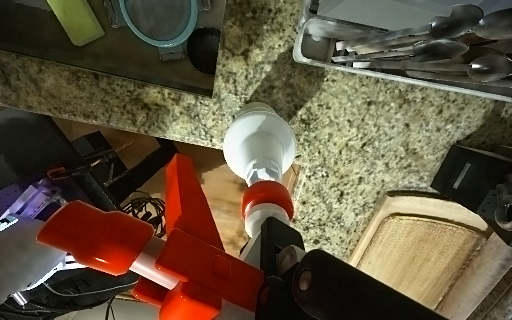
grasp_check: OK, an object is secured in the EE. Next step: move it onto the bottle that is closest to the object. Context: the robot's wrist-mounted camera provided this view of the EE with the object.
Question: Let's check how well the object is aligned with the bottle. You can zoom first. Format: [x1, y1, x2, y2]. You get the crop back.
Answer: [230, 140, 330, 240]
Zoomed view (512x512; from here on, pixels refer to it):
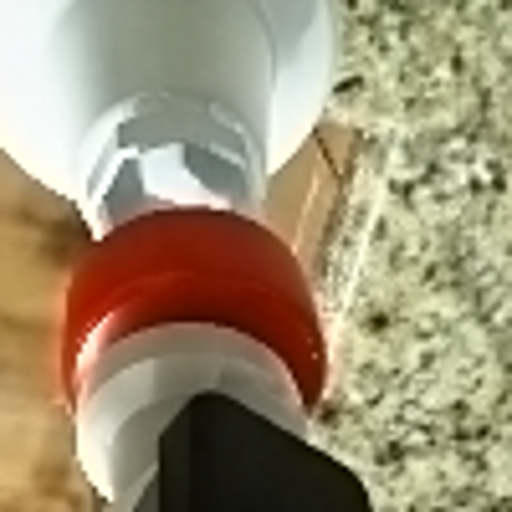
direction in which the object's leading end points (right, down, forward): [-0.01, -0.41, 0.91]

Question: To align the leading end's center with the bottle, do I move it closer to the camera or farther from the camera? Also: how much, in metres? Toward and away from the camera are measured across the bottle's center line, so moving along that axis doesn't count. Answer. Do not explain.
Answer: closer, 0.0047 m

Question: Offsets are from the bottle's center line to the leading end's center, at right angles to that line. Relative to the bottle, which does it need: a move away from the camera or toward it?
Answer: toward
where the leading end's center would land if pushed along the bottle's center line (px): (178, 243)
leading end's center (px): (187, 312)

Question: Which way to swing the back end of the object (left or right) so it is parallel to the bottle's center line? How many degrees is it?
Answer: right, 1°
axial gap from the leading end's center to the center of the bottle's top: 0.0197 m
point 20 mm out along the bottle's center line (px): (186, 283)
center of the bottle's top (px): (177, 216)
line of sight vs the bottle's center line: 27°
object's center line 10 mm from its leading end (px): (192, 360)
